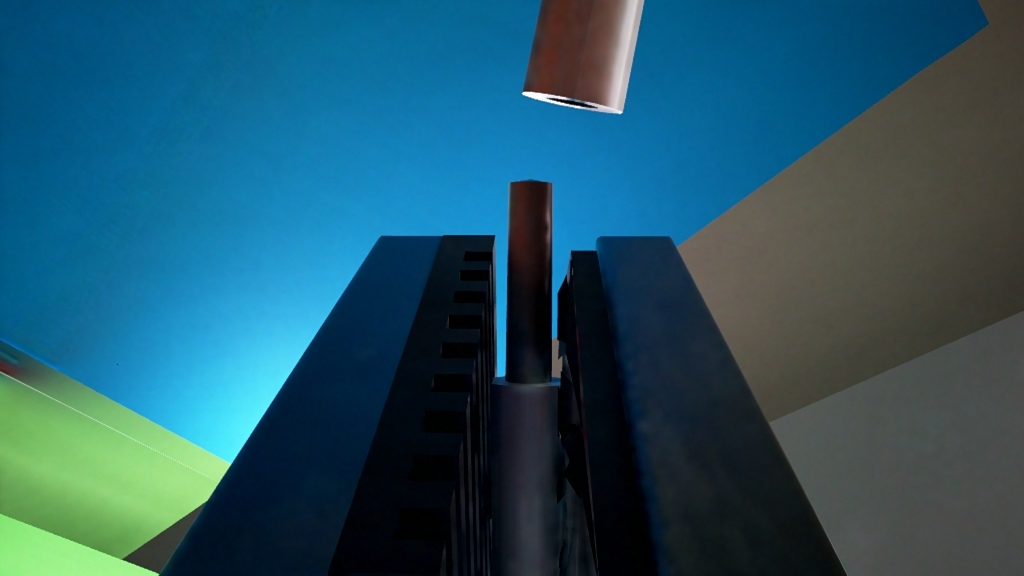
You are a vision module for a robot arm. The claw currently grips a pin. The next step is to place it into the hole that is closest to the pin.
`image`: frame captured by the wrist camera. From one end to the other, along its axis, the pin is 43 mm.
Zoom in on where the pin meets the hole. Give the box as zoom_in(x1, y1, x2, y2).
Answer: zoom_in(200, 0, 760, 560)
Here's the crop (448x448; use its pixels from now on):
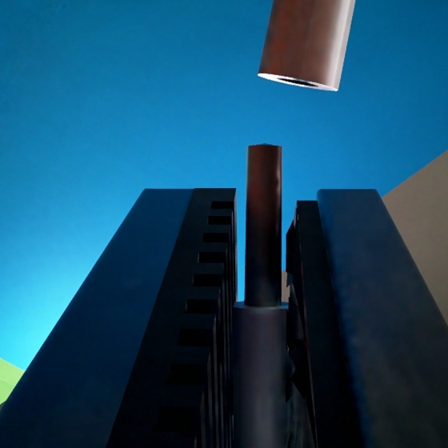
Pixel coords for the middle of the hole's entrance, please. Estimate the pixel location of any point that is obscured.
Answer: (298,81)
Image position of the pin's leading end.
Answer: (264,143)
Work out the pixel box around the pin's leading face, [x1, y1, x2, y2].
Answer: [246, 141, 282, 144]
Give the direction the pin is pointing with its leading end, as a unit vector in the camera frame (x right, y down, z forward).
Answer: [0.01, -1.00, -0.02]
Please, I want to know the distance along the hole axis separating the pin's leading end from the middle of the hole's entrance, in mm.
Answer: 5.0 mm
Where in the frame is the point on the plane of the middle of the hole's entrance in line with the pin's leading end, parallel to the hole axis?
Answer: (277,89)
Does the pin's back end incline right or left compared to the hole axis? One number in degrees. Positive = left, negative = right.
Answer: -13.2
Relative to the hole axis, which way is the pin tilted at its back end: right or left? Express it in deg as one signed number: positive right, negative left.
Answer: 13.2
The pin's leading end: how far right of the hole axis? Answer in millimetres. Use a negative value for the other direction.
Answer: -1.5
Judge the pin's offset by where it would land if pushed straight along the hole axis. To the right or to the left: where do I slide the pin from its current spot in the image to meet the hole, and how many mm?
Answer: To the right, 1.5 mm
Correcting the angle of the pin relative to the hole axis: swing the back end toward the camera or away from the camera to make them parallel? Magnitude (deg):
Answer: away, 3.6 deg
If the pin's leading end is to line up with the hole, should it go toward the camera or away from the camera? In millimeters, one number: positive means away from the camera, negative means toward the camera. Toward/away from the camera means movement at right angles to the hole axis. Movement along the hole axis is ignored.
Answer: -9.2
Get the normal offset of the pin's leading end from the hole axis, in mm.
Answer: 9.3 mm
